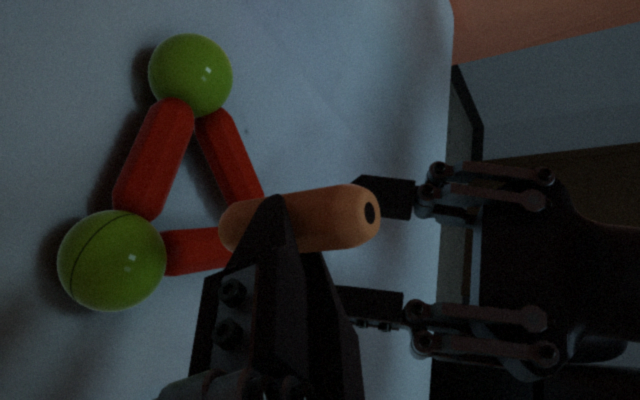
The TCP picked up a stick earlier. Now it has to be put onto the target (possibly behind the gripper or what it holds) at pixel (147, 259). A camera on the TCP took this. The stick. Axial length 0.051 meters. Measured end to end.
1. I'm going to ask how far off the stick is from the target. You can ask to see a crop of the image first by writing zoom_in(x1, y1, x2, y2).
zoom_in(10, 20, 390, 400)
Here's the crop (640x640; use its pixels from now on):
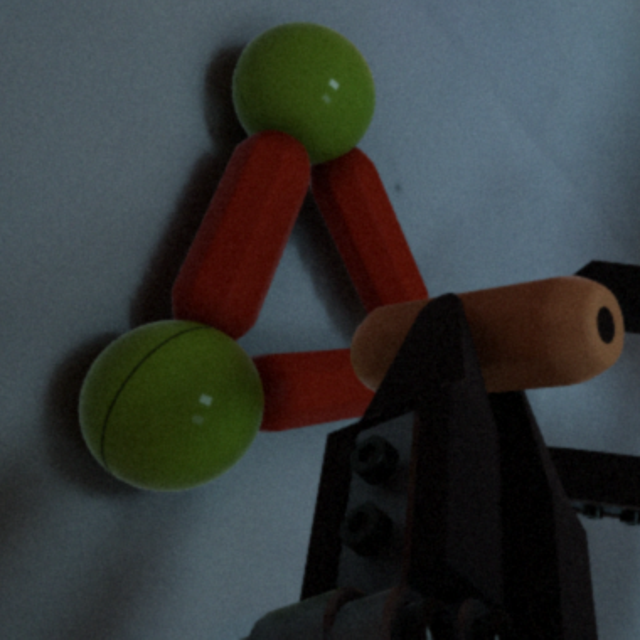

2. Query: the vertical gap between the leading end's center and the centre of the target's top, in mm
24.2 mm

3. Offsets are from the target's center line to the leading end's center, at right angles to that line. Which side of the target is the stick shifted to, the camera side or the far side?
The far side, 13.3 mm.

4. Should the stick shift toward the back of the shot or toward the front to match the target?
Toward the front

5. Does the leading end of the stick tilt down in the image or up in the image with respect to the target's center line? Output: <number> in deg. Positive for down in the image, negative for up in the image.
3

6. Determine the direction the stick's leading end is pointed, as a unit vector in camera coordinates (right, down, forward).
[-0.84, 0.13, 0.54]

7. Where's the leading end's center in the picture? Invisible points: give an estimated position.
[372, 354]

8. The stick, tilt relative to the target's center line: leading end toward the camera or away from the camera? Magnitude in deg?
away, 1°

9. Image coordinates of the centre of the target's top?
[231, 403]

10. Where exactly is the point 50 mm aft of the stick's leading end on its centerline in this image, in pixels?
[603, 325]

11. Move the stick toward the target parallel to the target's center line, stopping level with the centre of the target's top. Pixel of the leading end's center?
[283, 360]

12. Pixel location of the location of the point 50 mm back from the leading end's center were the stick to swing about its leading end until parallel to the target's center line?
[607, 340]

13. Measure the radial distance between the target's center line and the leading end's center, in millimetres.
15.7 mm
